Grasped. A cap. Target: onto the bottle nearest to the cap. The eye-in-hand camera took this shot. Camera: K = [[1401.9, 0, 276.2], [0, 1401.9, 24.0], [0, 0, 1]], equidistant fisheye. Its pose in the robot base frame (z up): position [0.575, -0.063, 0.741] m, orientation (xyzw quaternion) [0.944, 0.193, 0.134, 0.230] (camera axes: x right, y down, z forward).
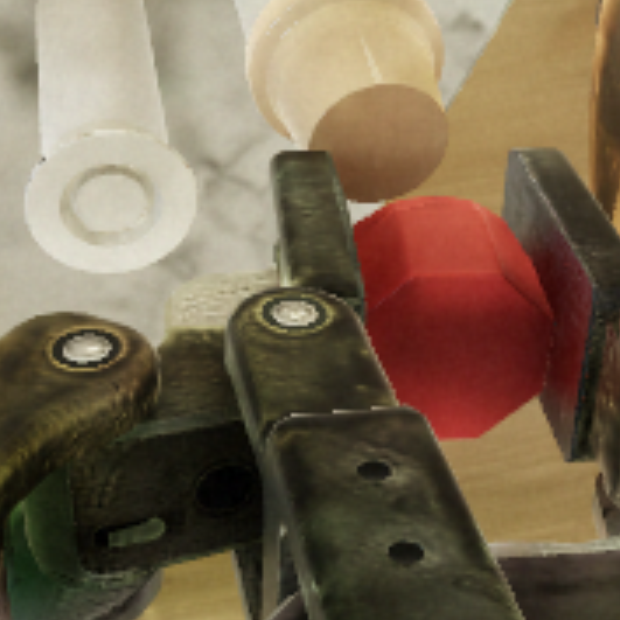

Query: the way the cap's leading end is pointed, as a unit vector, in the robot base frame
[0.11, -0.03, -0.99]

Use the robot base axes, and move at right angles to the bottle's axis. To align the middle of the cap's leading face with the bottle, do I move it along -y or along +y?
+y

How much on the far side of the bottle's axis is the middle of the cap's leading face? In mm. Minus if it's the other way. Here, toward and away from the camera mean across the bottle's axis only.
+8.3

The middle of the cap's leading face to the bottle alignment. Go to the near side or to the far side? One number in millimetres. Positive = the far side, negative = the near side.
-8.3

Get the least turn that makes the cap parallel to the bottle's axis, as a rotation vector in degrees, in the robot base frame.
[2, 6, 0]

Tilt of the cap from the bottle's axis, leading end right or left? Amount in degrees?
Right, 3.4°

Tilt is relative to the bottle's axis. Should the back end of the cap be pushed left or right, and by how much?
Right, 3.4°

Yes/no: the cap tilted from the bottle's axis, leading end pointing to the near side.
No

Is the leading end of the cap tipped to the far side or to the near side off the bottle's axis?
Far side

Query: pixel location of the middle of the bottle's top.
x=379, y=145

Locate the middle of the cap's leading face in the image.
x=424, y=282

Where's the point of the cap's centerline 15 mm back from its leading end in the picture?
x=447, y=363

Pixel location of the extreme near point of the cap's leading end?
x=392, y=201

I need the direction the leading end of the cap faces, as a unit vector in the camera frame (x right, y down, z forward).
[-0.08, -0.43, 0.90]

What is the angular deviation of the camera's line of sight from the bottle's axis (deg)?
37.0°

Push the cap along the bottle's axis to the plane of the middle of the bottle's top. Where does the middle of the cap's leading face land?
x=391, y=198
